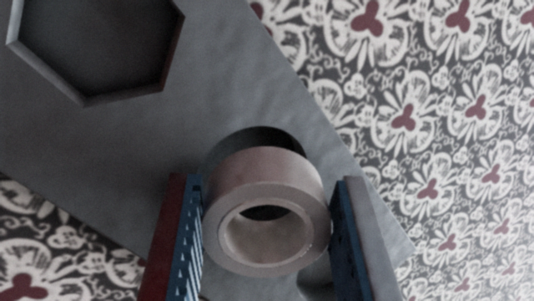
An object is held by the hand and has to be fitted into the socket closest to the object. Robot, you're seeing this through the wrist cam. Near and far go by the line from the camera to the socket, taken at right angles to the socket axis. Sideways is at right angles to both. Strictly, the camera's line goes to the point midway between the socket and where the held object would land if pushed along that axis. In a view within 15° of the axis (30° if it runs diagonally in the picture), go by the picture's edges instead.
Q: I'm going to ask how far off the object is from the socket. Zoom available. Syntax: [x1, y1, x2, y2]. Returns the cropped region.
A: [110, 50, 350, 290]
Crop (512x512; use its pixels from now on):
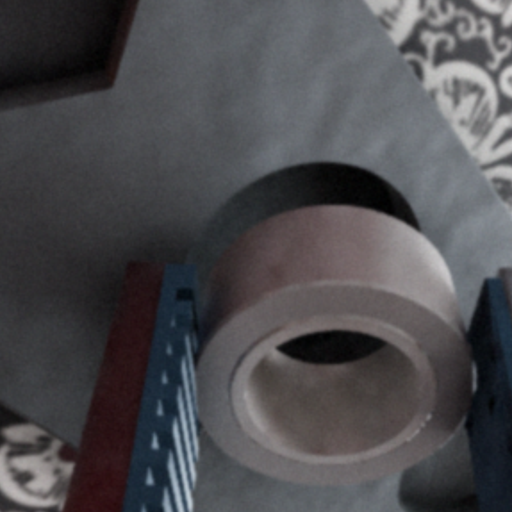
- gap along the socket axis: 8 mm
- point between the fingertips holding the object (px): (333, 320)
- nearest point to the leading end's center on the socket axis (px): (326, 309)
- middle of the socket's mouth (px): (308, 283)
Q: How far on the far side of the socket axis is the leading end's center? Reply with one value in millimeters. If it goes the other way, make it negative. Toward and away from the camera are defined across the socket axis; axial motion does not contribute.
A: 0
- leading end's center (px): (329, 308)
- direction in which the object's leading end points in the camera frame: [-0.04, -0.54, 0.84]
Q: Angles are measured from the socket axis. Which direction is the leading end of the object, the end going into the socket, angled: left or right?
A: right
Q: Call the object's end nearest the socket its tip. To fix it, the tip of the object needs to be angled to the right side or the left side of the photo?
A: It needs to be angled to the left side.
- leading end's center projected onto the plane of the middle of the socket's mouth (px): (311, 283)
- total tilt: 20°
